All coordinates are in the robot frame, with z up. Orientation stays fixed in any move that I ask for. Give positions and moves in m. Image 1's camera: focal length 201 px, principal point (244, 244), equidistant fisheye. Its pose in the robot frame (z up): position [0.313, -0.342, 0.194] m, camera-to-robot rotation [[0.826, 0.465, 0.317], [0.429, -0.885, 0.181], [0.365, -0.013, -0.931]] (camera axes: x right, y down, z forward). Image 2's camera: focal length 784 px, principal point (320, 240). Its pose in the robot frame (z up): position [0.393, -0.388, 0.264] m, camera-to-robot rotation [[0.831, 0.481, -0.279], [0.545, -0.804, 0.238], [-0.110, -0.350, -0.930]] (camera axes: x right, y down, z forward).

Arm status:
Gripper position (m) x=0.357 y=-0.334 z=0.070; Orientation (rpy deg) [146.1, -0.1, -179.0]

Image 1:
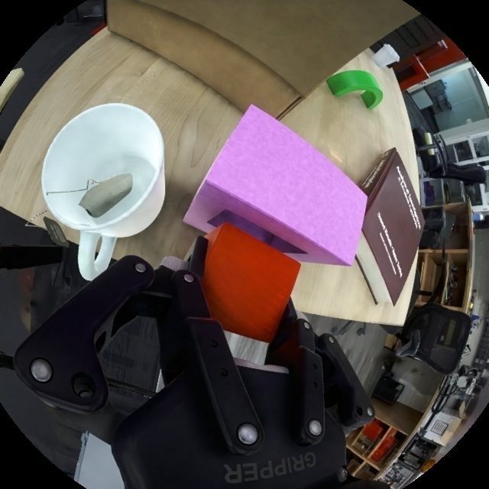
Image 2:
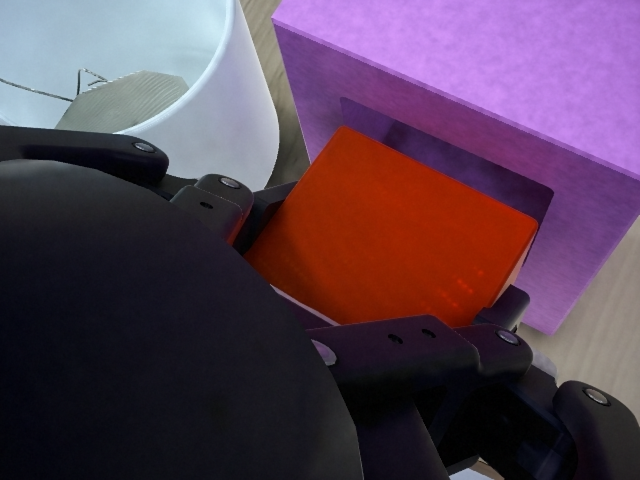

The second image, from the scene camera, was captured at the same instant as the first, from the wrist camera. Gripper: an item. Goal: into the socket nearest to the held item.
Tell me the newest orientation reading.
[146.1, -0.1, -179.0]
